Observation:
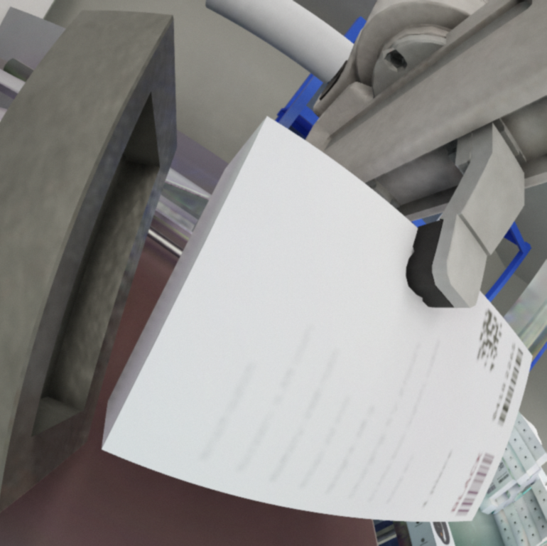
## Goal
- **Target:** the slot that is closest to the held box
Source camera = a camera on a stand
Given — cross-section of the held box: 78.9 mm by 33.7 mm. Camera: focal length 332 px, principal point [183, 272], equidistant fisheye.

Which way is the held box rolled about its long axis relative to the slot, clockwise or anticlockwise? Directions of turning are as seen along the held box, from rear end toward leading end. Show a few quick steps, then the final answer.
Across its leading end, its midline runs from [105, 420] to [242, 146]
Matched to the slot, that would run from [104, 424] to [238, 151]
So it's rolled about 5° anticlockwise
=> anticlockwise
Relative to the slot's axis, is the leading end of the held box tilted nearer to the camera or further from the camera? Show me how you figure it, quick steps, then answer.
If it were straight, the held box would be seen about 86° from end-on
It's seen about 96° from end-on
Its rear end leans 96 - 86 = 10° further from the camera, so its leading end points nearer to the camera
=> nearer
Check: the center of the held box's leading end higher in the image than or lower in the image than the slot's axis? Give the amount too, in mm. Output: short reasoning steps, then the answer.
Leading end at [178, 274], slot at [108, 264]
Gap along the axis ≈ 17.6 mm
Pushed straight in, it lands at [109, 256]
Its miss has a component of 8.4 px toward the top of the picture
Scale that way ≈ 4.05 px/mm
Offset = 8.4 / 4.05 = 2.1 mm
=> higher, 2.1 mm
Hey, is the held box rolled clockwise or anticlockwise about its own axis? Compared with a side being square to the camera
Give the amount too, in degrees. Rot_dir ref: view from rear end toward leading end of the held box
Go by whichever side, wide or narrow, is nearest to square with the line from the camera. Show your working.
Across its leading end, its midline runs from [105, 420] to [242, 146]
Square to the camera, that would run from [107, 411] to [249, 138]
So it's rolled about 9° clockwise
=> clockwise, 9°
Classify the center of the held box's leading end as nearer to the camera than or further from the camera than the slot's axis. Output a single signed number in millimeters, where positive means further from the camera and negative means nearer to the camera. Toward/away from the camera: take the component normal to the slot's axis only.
-1.4
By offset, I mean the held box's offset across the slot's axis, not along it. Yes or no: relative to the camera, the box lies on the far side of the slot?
No
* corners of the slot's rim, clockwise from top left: [151, 91], [159, 167], [83, 410], [30, 437]
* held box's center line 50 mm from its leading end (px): [335, 356]
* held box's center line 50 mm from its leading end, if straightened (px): [366, 324]
